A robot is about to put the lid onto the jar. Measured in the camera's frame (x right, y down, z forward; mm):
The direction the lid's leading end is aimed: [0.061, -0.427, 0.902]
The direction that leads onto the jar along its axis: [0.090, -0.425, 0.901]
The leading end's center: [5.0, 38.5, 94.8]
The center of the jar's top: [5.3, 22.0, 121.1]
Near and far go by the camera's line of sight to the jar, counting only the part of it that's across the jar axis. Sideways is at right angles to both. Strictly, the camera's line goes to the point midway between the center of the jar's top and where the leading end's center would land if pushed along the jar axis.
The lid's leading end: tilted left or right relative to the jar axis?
left

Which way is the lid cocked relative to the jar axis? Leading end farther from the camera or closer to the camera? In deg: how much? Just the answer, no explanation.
0°

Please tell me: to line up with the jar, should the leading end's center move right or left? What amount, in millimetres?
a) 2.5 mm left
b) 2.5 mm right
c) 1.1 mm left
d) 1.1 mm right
a

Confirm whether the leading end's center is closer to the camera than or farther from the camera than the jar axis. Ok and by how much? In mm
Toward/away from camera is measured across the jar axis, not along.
farther, 3.7 mm
